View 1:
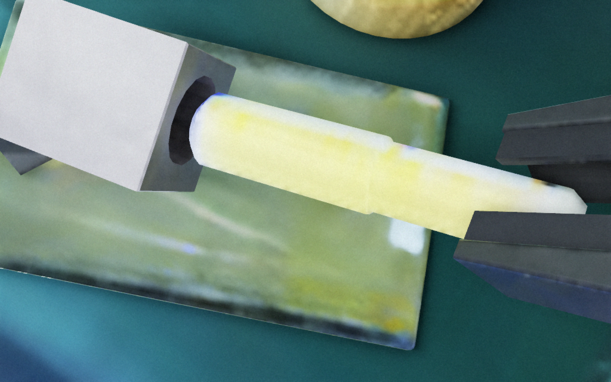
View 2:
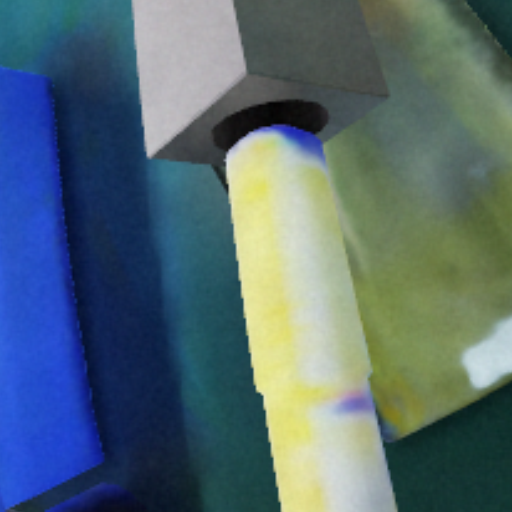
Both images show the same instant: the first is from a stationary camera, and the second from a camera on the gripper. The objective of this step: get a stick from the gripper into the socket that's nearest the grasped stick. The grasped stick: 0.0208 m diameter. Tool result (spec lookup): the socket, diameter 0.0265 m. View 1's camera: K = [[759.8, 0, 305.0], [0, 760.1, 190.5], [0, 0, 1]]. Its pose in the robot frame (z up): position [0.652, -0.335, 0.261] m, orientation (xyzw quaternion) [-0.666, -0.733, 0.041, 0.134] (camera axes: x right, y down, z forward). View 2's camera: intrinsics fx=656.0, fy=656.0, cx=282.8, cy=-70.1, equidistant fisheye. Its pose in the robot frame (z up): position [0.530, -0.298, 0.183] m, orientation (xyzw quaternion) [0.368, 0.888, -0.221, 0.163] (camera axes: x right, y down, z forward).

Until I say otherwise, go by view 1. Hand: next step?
Tilt the stick's tail end 4 degrees toward the bottom of the picture and 7 degrees further from the camera, pivoting on its leading end. Then slide it straight in.

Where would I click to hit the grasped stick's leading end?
(203, 126)

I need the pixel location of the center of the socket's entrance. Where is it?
(193, 121)

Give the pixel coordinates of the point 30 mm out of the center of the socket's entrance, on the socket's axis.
(289, 156)

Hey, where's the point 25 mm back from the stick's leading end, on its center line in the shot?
(282, 148)

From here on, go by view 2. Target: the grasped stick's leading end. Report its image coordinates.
(272, 143)

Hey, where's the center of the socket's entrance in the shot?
(270, 128)

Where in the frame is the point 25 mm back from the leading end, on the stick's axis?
(290, 247)

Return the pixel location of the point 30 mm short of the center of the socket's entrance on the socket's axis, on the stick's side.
(299, 258)

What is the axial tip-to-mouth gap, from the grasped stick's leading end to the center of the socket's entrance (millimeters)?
3

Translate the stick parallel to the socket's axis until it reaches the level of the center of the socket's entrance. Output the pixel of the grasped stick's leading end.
(269, 129)

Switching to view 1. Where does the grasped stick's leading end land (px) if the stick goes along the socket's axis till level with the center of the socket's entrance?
(192, 122)

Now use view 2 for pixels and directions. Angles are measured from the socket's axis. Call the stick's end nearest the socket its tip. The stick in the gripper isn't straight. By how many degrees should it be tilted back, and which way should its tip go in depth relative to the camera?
8°, tip toward the camera

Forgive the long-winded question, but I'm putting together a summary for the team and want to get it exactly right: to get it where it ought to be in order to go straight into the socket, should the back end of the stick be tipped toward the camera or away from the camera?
Away

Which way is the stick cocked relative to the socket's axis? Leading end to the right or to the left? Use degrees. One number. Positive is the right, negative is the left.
2

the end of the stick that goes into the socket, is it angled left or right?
right
